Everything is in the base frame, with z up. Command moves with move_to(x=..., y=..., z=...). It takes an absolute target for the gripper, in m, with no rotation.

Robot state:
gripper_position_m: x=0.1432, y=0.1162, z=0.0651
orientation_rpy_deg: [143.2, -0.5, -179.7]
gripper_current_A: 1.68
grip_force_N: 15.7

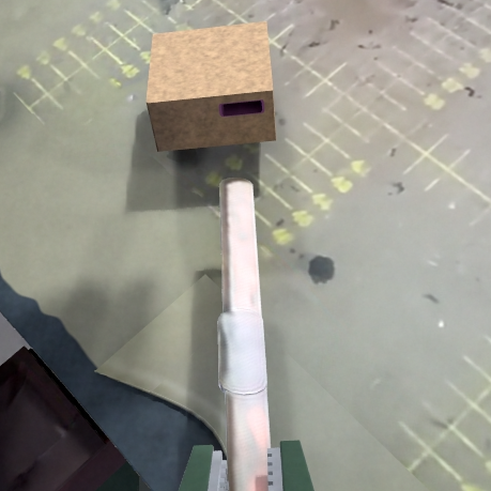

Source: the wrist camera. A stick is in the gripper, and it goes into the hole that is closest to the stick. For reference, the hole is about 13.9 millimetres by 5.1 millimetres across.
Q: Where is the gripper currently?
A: x=0.1432, y=0.1162, z=0.0651
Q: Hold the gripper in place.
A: move_to(x=0.1432, y=0.1162, z=0.0651)
